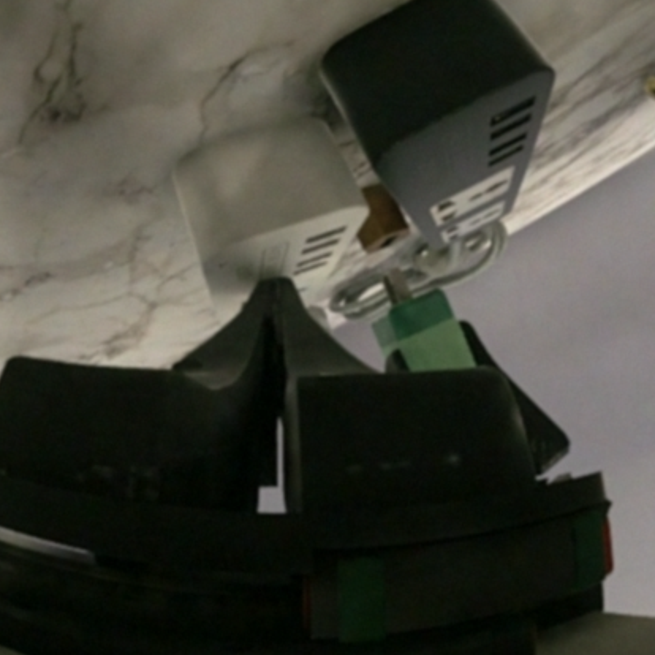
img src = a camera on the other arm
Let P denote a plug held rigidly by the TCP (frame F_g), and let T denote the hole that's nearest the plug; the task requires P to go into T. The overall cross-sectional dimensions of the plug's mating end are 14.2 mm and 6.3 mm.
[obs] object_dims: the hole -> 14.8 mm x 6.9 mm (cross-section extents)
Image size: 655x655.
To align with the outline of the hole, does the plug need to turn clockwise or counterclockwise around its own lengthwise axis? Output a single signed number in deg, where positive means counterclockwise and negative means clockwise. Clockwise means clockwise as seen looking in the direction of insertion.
-8
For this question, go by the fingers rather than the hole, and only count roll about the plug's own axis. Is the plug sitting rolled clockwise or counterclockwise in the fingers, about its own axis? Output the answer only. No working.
counterclockwise
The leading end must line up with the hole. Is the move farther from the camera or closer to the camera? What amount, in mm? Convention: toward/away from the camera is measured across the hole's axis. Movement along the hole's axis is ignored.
Hard to tell from this view: somewhere between 8 mm closer and 7 mm farther. I'd look again from closer, or from another side.
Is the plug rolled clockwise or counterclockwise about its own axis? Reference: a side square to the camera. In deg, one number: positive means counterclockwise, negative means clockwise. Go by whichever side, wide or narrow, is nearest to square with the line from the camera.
-19
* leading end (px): (389, 271)
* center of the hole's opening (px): (388, 241)
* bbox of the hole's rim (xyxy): [376, 233, 400, 249]
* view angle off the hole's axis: 78°
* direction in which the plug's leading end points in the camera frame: [-0.35, -0.90, 0.26]
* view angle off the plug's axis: 81°
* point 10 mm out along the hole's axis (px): (397, 261)
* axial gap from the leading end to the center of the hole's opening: 13 mm
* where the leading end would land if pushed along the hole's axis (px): (377, 245)
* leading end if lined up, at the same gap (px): (400, 267)
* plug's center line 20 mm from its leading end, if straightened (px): (407, 312)
